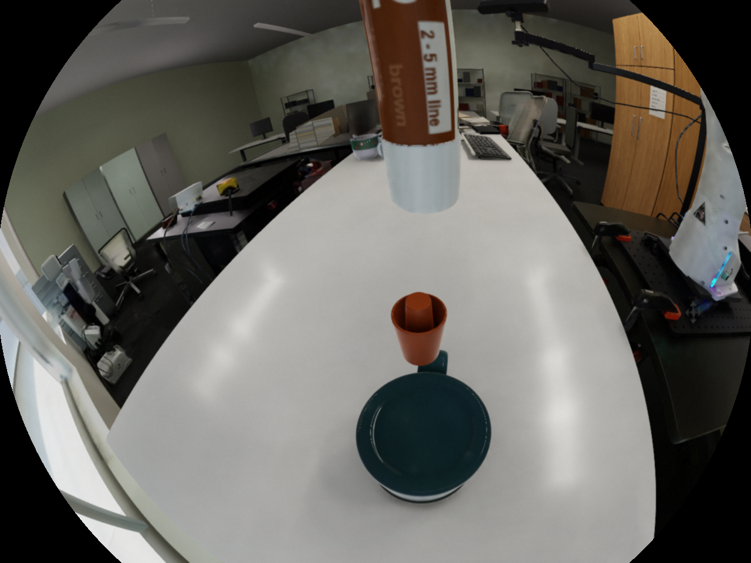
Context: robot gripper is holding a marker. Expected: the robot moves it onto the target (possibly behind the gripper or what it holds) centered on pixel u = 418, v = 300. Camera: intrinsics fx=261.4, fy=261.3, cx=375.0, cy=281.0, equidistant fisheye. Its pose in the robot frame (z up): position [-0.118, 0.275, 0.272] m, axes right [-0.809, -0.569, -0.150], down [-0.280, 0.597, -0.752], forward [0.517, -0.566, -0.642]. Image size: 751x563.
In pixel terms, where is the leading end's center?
[424, 196]
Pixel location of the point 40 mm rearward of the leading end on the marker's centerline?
[410, 31]
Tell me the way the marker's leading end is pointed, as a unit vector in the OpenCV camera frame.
[0.14, 0.66, 0.74]
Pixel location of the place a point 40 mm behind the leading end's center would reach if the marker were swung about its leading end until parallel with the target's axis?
[406, 35]
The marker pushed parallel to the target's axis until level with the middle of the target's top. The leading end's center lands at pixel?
[428, 291]
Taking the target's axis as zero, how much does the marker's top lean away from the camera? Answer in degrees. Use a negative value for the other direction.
-8
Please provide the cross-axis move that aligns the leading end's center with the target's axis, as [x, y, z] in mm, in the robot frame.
[1.2, 5.1, 0.0]
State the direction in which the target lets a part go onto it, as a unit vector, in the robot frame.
[0.00, 0.00, -1.00]
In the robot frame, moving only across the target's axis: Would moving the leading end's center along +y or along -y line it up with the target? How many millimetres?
+y, 5.1 mm
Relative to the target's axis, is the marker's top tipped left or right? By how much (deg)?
Right, 1 deg
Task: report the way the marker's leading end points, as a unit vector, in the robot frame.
[0.08, -0.11, -0.99]
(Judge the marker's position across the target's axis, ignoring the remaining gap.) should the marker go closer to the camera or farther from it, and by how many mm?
closer to the camera, 3.9 mm
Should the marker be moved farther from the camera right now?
No
